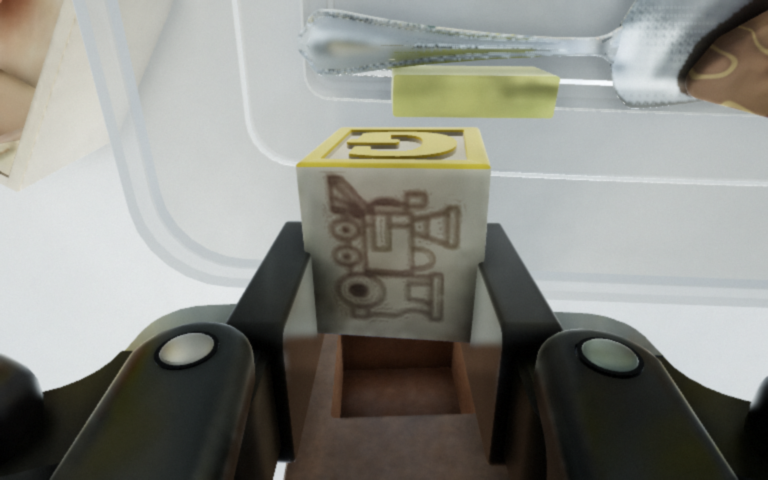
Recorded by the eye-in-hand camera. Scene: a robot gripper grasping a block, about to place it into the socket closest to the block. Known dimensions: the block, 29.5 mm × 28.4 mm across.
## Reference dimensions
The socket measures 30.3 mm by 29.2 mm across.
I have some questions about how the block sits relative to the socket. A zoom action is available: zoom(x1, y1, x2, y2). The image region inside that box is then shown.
zoom(210, 10, 680, 480)
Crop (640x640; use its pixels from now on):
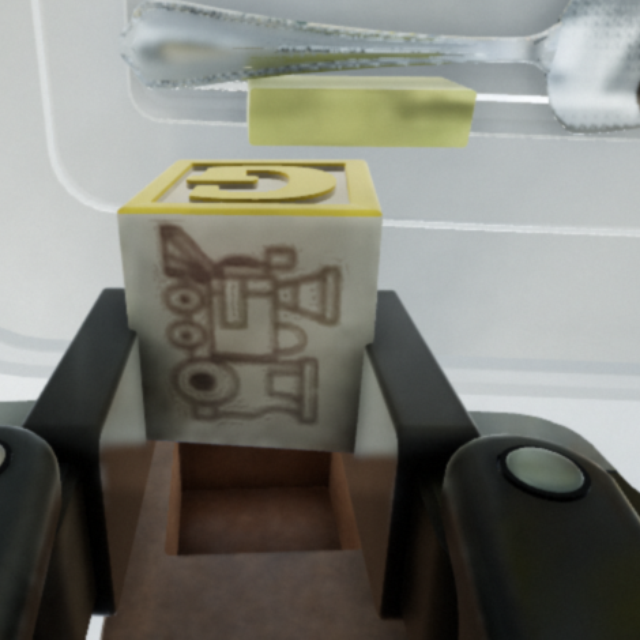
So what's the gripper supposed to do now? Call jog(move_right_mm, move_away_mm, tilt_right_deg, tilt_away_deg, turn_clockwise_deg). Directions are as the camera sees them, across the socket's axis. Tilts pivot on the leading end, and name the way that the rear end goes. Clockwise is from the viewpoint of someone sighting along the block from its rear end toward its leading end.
jog(0.2, 0.5, 1, -4, -10)
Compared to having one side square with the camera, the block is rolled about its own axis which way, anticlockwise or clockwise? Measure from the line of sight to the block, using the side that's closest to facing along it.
Clockwise
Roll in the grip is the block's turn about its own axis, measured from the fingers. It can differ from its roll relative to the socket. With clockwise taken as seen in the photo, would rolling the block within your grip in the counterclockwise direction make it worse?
No
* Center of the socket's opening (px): (261, 474)
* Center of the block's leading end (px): (261, 387)
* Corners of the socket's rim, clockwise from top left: (176, 417), (334, 413), (371, 549), (164, 555)
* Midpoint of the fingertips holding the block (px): (248, 351)
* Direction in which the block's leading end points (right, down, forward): [0.02, 0.91, 0.42]
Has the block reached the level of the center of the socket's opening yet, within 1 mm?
No
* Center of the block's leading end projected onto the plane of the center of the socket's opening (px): (259, 477)
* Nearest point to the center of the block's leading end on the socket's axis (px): (262, 385)
